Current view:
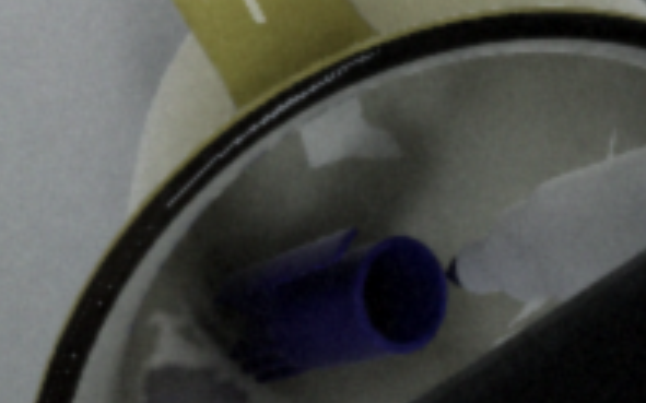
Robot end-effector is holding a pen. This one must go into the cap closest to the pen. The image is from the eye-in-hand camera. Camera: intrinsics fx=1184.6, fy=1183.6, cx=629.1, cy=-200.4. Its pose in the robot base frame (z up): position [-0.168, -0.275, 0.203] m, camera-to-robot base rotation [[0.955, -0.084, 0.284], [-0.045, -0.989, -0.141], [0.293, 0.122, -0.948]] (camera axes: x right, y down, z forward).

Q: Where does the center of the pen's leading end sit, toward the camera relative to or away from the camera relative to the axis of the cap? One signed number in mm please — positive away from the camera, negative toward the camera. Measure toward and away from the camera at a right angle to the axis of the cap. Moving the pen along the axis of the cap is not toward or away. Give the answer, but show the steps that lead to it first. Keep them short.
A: Leading end at [449, 274], cap at [403, 293]
Gap along the axis ≈ 5.5 mm
Pushed straight in, it lands at [427, 280]
Its miss has a component of 25.4 px away from the camera
Scale that way ≈ 5.9 px/mm
Offset = 25.4 / 5.9 = 4.3 mm
Answer: 4.3

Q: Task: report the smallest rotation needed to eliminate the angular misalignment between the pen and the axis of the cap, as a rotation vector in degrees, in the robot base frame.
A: [0, 4, -3]

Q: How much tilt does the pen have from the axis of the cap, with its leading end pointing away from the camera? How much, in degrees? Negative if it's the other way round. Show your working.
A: Leading end at [449, 274]
30 mm back along its center line: [576, 237]
If it were straight, that would be at [590, 235]
The difference has a component of 14.0 px toward the camera
At about 5.85 px/mm, that's 14.0 / 5.85 = 2.4 mm
Its rear end leans asin(2.4 / 30) = 5° that way, so its leading end points away from the camera
Answer: 5

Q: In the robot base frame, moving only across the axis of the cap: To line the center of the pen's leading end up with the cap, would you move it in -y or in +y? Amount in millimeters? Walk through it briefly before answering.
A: Move down in the image ≈ 0.8 mm, along [0.07, -0.87, 0.50]
Move away from the camera ≈ -4.3 mm, along [0.85, -0.21, -0.48]
y: 0.8 × -0.87 + -4.3 × -0.21 = 0.2 mm
Answer: 0.2 mm +y

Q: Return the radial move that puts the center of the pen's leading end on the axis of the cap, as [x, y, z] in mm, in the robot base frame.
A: [-3.6, 0.2, 2.5]

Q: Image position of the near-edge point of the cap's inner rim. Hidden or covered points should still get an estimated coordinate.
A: [364, 304]

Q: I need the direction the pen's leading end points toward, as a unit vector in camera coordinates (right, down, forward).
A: [-0.63, 0.42, 0.66]
